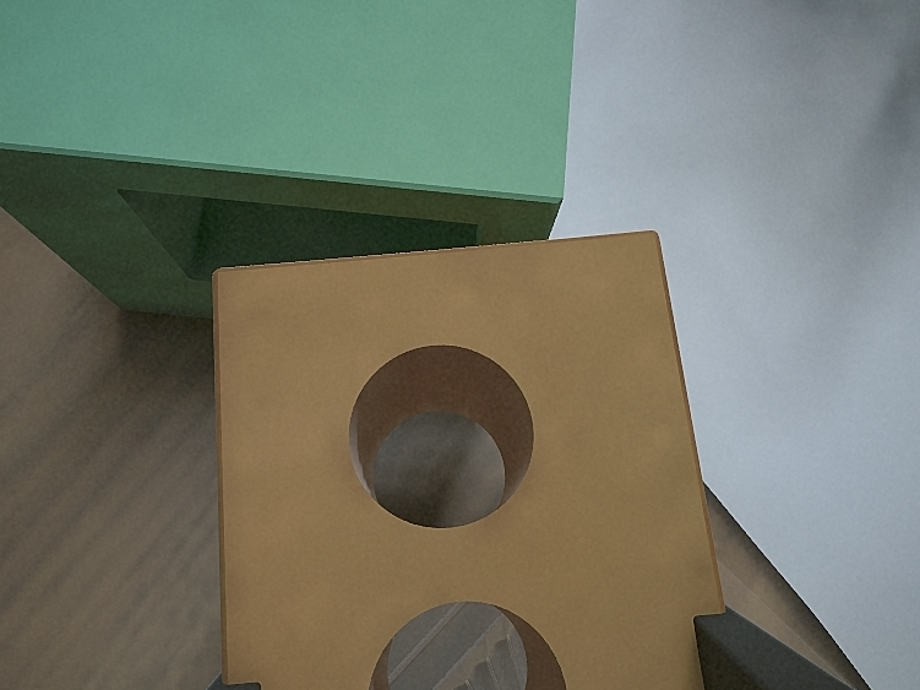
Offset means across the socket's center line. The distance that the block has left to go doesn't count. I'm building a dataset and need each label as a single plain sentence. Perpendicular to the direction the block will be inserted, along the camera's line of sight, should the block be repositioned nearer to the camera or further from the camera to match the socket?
It should be repositioned further from the camera.
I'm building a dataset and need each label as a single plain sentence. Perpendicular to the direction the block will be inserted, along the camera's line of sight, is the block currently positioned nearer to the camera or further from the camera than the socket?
It is positioned nearer to the camera.
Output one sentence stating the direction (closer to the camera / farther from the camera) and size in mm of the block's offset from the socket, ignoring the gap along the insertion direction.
The block is 24 mm closer to the camera.
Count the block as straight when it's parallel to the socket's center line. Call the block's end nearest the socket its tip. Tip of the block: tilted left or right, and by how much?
Left by 11°
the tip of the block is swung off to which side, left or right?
left
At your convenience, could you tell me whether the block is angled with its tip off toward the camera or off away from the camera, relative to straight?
Away
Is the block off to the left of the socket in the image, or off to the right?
It's off to the right.
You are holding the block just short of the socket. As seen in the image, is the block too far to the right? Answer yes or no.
Yes
